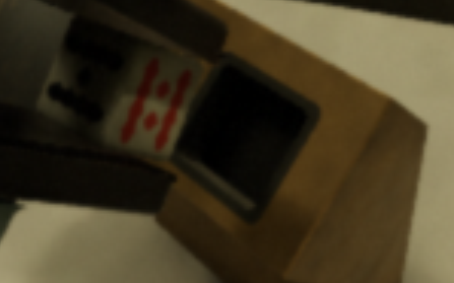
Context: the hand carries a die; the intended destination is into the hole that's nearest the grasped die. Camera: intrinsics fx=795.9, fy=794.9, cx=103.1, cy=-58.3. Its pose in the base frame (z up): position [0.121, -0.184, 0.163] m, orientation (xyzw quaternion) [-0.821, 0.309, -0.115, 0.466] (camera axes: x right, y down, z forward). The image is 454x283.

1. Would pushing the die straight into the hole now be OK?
Not yet. Swing the die's rear end 4 degrees up in the image and 5 degrees closer to the camera, pivoting on its leading end. Turn it 9 degrees clockwise, as seen from its rear end. Move the die 1.5 mm closer to the camera. Then guide it straight in.

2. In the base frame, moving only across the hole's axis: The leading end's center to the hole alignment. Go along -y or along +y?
-y

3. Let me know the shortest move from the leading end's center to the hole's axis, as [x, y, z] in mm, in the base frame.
[0.7, -1.3, 0.6]

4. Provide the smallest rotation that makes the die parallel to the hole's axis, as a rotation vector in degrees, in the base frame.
[3, 5, 3]

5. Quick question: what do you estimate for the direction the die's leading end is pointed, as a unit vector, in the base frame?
[0.70, -0.08, -0.71]
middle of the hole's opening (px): [238, 133]
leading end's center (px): [153, 97]
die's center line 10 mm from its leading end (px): [111, 83]
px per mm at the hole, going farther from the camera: 5.0
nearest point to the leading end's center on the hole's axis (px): [162, 97]
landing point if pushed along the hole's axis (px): [230, 133]
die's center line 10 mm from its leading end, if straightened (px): [117, 81]
